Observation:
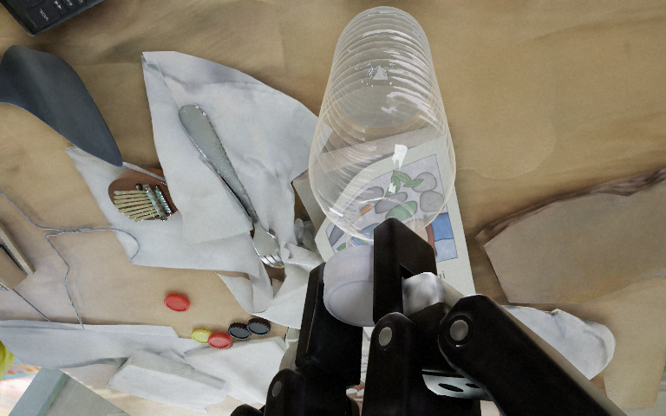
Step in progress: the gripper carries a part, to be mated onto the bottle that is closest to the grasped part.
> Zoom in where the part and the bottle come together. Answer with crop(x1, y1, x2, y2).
crop(230, 150, 420, 340)
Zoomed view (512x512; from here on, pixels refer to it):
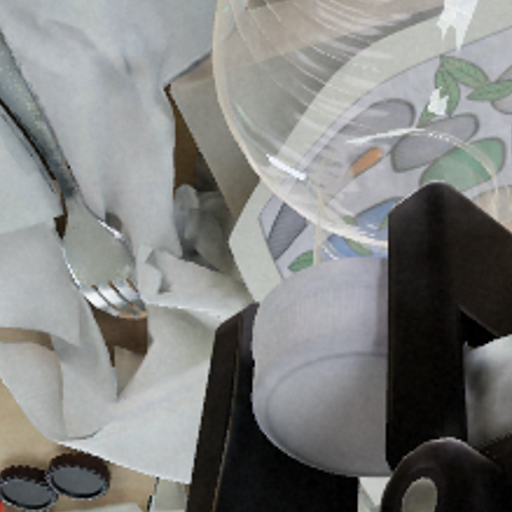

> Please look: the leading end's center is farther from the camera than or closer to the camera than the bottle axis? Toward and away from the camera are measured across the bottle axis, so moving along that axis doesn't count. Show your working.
Leading end at [369, 335], bottle at [406, 215]
Gap along the axis ≈ 18.7 mm
Pushed straight on, it lands at [373, 228]
Its miss has a component of 14.3 px farther from the camera
Scale that way ≈ 5.35 px/mm
Offset = 14.3 / 5.35 = 2.7 mm
Final answer: Farther

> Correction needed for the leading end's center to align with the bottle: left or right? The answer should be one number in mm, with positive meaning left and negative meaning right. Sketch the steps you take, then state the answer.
Leading end at [369, 335], bottle at [406, 215]
Gap along the axis ≈ 18.7 mm
Pushed straight on, it lands at [373, 228]
Its miss has a component of 32.3 px left
Scale that way ≈ 7.47 px/mm
Offset = 32.3 / 7.47 = 4.3 mm
Final answer: -4.3

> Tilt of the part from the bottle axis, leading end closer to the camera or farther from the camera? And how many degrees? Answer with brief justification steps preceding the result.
Leading end at [369, 335]
10 mm back along its center line: [368, 403]
If it were straight, that would be at [366, 402]
The difference has a component of 0.7 px farther from the camera
At about 5.29 px/mm, that's 0.7 / 5.29 = 0.1 mm
Its rear end leans asin(0.1 / 10) = 1° that way, so its leading end points closer to the camera
Final answer: Closer, 1°

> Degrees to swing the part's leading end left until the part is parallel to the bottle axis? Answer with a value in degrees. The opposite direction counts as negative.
-1

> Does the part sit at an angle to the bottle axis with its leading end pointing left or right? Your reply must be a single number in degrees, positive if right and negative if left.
-1

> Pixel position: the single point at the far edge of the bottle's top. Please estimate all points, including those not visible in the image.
[403, 286]

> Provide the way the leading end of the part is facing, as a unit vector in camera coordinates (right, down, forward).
[0.08, -0.66, 0.75]

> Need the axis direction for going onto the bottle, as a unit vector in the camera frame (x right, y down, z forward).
[0.10, -0.65, 0.75]

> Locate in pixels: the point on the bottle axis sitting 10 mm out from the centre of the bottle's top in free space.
[405, 270]
